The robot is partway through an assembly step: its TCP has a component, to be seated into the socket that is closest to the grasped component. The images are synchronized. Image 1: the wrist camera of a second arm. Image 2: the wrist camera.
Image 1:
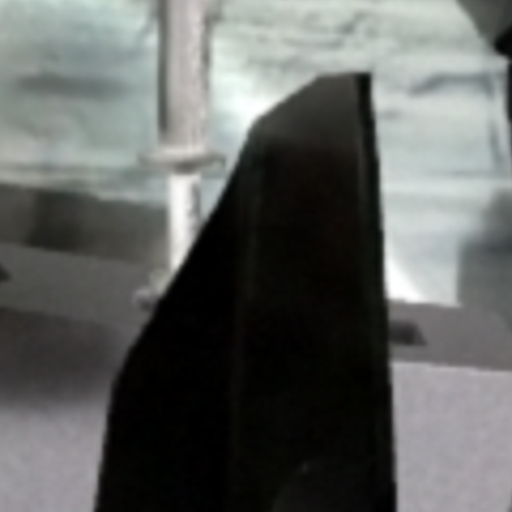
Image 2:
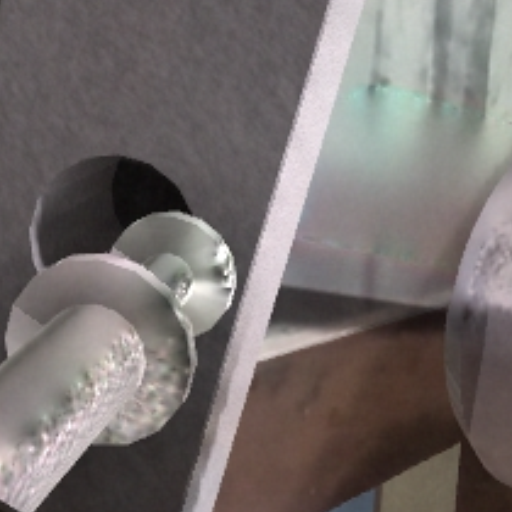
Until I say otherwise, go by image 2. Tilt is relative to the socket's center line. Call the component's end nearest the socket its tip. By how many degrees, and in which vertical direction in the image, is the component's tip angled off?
7° up
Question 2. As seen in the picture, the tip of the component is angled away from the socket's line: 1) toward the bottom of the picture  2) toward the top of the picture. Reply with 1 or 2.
2
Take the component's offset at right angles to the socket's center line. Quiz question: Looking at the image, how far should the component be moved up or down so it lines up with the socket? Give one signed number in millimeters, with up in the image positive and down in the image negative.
+1.6 mm
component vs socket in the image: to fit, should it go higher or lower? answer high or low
high
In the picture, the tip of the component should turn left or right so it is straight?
left
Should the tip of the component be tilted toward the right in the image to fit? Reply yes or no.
no
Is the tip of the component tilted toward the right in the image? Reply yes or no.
yes
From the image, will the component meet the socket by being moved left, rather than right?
Yes
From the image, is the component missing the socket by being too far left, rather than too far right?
No
